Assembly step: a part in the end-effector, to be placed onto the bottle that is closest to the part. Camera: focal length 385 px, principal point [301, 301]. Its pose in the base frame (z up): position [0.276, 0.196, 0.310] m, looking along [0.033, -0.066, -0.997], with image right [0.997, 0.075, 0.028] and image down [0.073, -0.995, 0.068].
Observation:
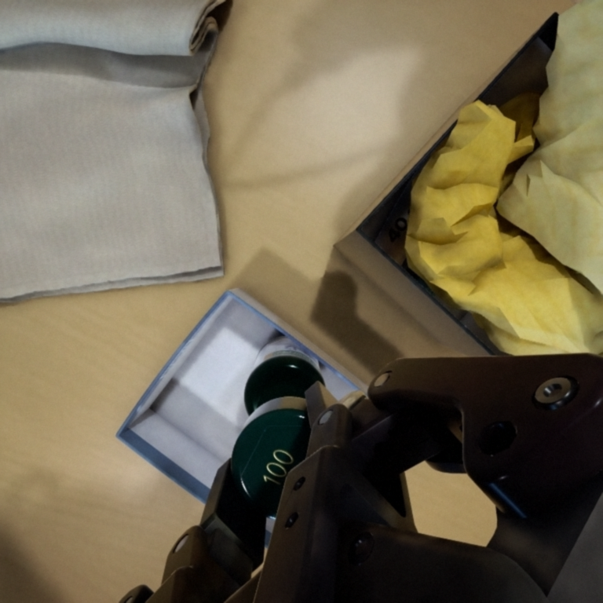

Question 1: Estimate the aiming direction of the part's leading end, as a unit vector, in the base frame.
[0.05, -0.03, -1.00]

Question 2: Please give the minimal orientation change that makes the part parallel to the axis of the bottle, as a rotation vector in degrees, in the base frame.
[2, 3, 0]

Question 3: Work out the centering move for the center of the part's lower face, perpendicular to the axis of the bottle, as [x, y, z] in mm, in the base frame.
[-2.3, -7.8, 0.0]

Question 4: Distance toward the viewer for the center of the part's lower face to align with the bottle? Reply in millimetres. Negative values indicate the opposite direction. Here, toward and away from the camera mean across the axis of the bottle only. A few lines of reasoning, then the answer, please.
Leading end at [290, 446], bottle at [284, 412]
Gap along the axis ≈ 58.3 mm
Pushed straight on, it lands at [290, 398]
Its miss has a component of 13.9 px toward the viewer
Scale that way ≈ 1.81 px/mm
Offset = 13.9 / 1.81 = 7.7 mm
So: -7.7

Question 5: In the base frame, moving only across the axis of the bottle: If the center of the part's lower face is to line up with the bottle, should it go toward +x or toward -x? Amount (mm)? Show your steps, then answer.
Move to the right ≈ -2.7 mm, along [1.00, 0.05, 0.00]
Move away from the viewer ≈ 7.7 mm, along [0.05, -1.00, 0.00]
x: -2.7 × 1.0 + 7.7 × 0.05 = -2.3 mm
So: -x, 2.3 mm

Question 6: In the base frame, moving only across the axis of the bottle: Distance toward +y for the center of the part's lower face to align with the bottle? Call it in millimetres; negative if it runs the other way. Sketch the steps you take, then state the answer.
Move to the right ≈ -2.7 mm, along [1.00, 0.05, 0.00]
Move away from the viewer ≈ 7.7 mm, along [0.05, -1.00, 0.00]
y: -2.7 × 0.05 + 7.7 × -1.0 = -7.8 mm
So: -7.8

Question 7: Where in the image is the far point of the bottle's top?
[284, 440]

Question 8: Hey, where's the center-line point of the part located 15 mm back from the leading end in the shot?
[288, 464]

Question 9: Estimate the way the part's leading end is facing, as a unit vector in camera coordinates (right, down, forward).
[0.02, -0.04, 1.00]
